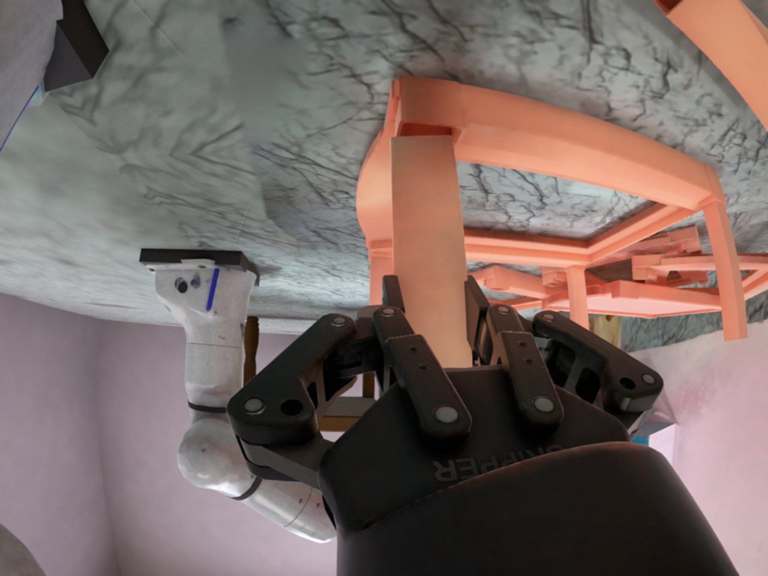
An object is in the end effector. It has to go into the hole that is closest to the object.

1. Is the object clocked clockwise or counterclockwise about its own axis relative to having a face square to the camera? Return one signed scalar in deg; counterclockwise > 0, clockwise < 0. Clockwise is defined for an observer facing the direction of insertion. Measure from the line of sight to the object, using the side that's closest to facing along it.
-3

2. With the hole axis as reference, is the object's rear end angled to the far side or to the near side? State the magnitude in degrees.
1 deg to the near side

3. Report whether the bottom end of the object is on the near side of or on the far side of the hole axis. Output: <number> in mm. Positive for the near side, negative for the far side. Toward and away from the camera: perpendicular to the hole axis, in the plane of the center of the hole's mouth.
1.5

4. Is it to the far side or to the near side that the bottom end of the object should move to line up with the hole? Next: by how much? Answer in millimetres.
1.5 mm to the far side

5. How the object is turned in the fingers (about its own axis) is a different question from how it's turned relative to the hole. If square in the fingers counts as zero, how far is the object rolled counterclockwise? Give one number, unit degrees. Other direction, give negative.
8

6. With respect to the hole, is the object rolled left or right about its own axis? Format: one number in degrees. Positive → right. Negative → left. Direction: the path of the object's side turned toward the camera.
-11

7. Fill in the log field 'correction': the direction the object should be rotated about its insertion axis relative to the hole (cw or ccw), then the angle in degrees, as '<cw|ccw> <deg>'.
cw 11

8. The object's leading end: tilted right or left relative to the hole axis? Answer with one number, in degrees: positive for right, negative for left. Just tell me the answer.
-2
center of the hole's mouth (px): (430, 135)
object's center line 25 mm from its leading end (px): (423, 181)
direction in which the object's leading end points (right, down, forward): [-0.01, -0.97, 0.23]
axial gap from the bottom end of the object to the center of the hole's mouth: 9.3 mm
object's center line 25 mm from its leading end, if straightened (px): (422, 181)
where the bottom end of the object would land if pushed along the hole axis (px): (420, 133)
